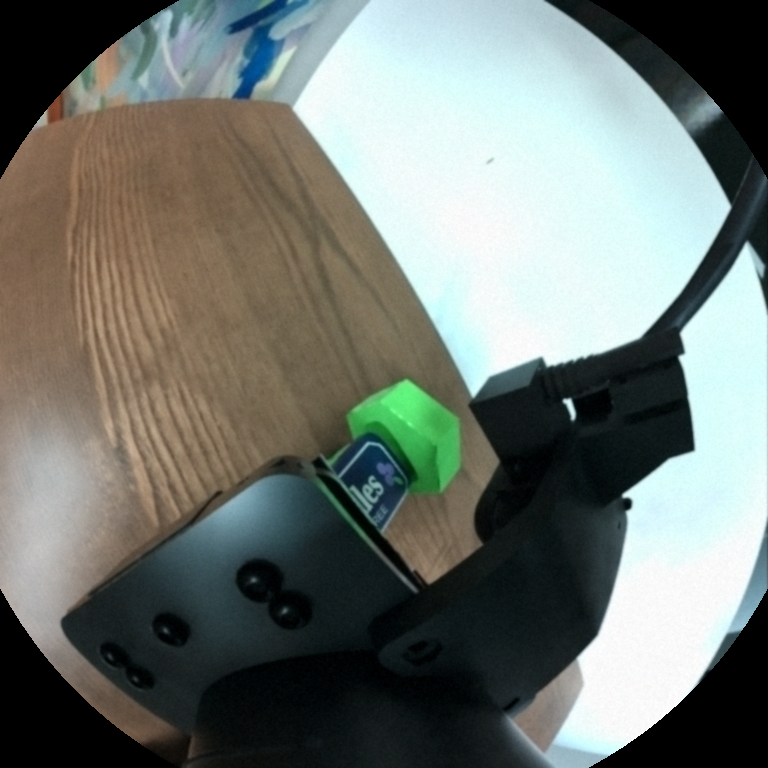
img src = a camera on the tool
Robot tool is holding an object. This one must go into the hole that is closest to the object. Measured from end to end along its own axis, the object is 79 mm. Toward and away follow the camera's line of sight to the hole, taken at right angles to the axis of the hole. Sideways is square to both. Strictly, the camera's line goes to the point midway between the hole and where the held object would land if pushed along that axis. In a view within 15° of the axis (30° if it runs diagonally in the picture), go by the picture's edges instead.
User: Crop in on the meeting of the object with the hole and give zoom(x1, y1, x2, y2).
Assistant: zoom(320, 390, 460, 530)
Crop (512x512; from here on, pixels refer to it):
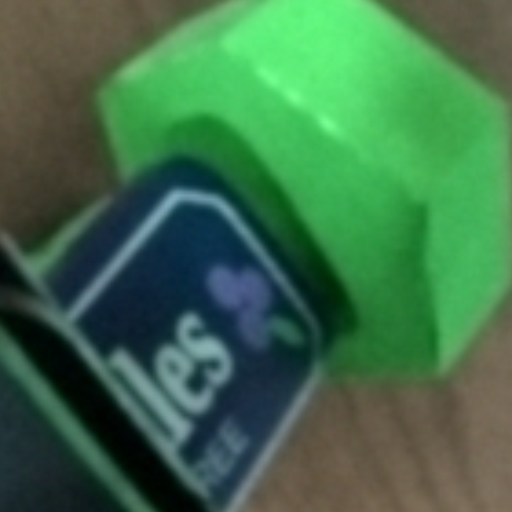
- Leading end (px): (236, 261)
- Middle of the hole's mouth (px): (260, 232)
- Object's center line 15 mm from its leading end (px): (187, 326)
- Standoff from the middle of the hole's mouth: 3.4 mm
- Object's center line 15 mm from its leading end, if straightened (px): (173, 322)
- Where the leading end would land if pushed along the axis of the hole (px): (250, 248)
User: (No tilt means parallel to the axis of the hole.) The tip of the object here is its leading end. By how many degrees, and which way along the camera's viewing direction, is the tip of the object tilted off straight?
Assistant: 8.1° away from the camera
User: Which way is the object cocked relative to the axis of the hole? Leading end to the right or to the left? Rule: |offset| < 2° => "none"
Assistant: Left
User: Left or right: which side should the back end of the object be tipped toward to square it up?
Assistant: Left
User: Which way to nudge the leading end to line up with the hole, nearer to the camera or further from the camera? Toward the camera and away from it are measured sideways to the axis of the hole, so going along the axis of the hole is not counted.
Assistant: Nearer
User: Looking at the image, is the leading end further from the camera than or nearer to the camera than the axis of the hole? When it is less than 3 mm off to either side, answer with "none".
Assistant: Further
